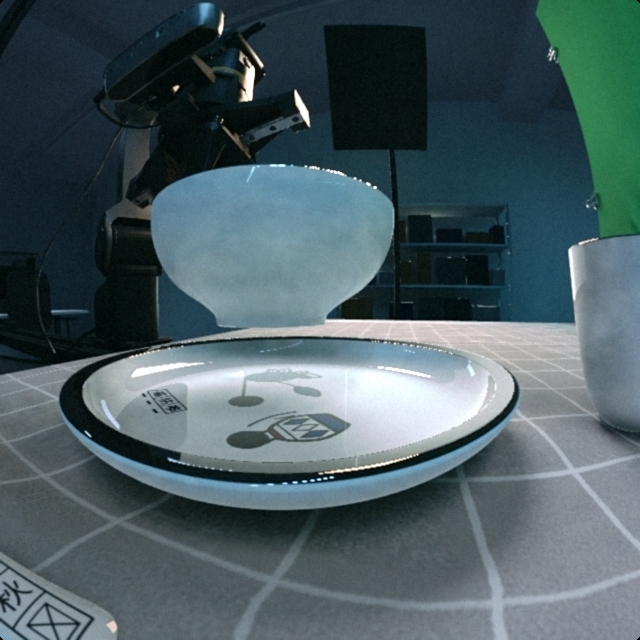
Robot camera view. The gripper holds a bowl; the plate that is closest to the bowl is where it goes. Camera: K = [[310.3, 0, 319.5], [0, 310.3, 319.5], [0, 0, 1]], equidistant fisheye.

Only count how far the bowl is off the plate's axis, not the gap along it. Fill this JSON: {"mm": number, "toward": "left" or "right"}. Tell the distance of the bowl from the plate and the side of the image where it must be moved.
{"mm": 7, "toward": "right"}

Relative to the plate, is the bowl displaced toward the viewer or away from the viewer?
Away from the viewer
